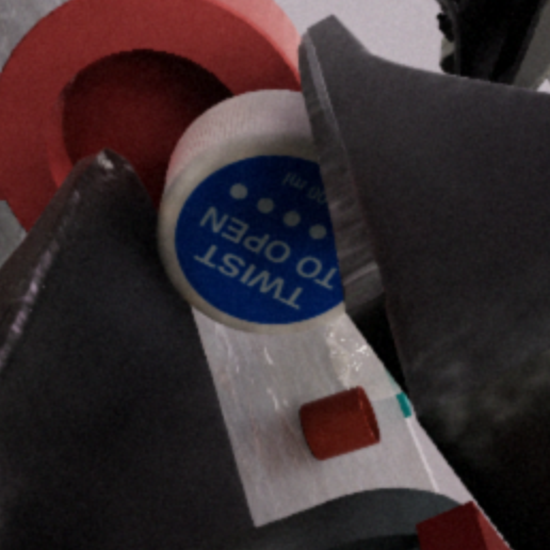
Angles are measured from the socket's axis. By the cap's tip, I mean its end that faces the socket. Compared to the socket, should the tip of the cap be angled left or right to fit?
Right.
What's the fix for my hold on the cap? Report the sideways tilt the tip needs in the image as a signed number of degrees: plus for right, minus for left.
2°
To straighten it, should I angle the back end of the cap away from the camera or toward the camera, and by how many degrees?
Toward the camera, 3 degrees
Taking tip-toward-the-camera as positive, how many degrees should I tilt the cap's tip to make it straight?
-3 degrees
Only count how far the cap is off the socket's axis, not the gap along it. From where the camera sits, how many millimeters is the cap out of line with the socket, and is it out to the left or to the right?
19.1 mm, to the right
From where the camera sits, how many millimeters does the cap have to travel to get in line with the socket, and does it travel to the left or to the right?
19.1 mm, to the left
